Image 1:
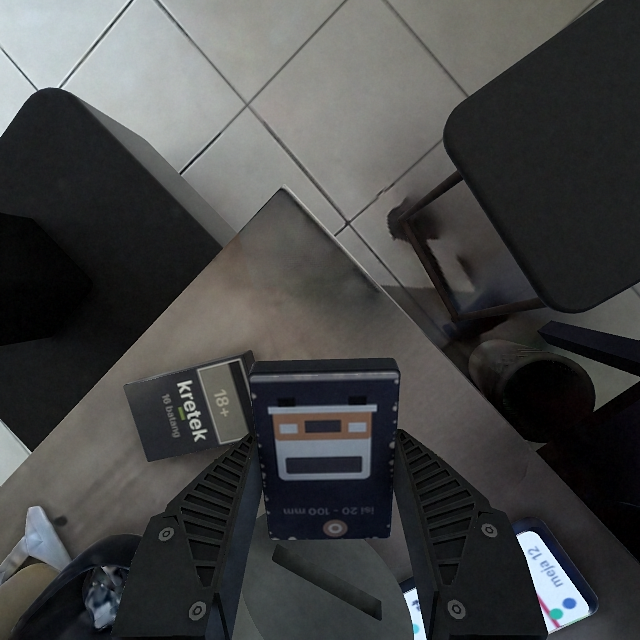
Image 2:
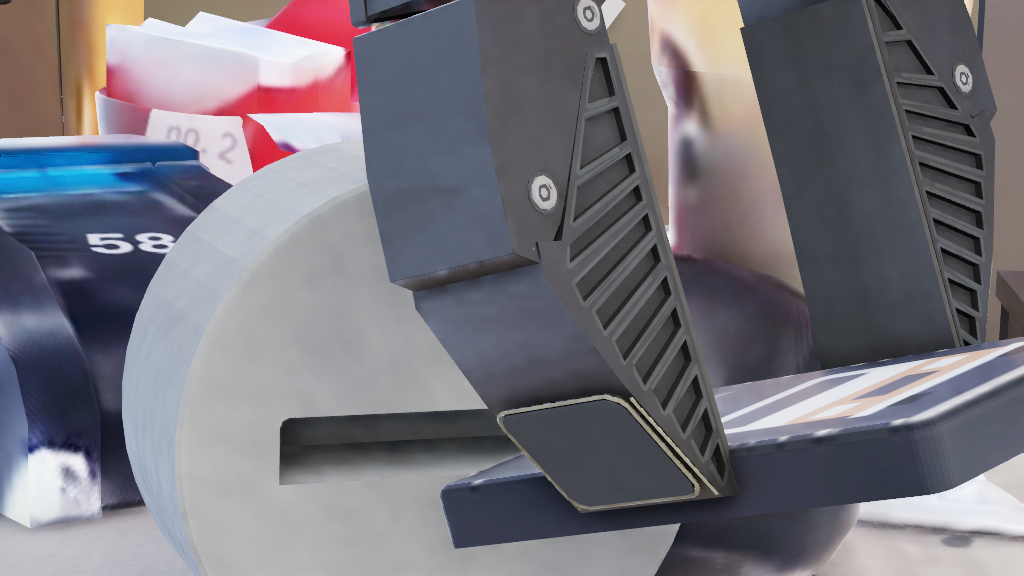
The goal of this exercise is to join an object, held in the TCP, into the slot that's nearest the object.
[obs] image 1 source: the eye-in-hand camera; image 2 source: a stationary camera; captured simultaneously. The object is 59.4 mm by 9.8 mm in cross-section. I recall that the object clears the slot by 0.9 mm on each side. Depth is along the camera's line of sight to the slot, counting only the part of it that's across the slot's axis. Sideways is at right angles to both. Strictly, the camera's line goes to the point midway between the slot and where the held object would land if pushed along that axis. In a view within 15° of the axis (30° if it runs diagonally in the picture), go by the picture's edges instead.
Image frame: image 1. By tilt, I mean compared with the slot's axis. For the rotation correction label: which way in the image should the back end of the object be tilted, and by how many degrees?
Right, 18.8°

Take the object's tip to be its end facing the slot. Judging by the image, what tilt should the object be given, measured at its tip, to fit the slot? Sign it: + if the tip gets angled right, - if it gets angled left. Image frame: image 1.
-18.8°

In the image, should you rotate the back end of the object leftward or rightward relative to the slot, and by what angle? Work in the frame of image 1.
Rightward, 18.8°

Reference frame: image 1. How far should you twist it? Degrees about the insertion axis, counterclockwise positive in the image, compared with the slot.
-11.1

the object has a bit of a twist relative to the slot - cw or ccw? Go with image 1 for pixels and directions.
ccw

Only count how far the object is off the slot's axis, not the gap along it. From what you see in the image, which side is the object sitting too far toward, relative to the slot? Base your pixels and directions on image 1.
The left

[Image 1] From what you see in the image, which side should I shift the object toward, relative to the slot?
The right

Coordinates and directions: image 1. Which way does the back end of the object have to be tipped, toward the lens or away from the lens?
Away from the lens
